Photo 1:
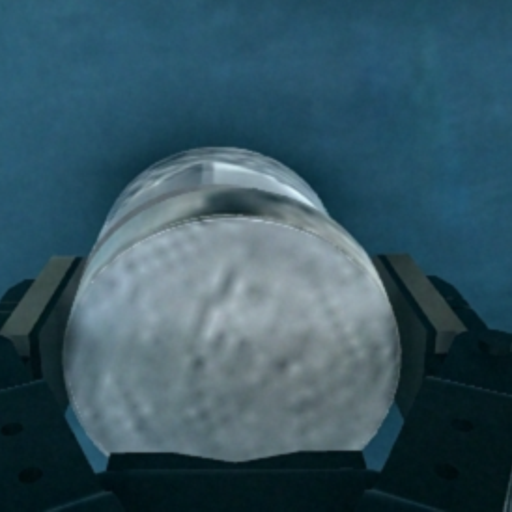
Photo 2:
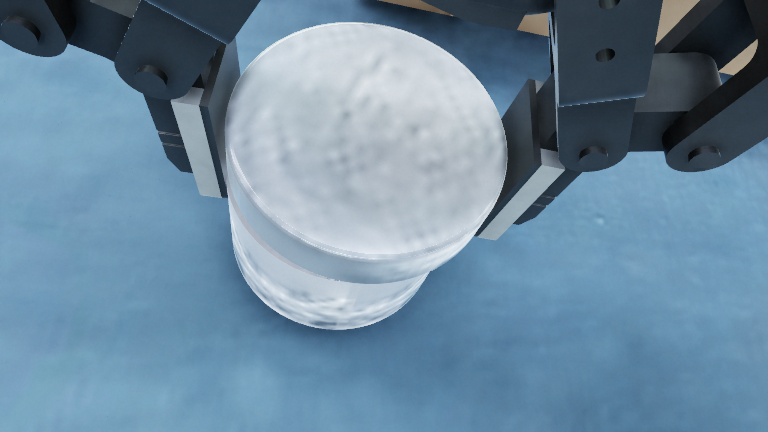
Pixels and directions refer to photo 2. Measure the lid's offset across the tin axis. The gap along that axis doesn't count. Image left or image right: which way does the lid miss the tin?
Image right
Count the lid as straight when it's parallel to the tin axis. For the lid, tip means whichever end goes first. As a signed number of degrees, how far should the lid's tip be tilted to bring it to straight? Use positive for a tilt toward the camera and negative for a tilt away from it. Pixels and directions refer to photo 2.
+3°
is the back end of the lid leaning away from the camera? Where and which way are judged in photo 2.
no
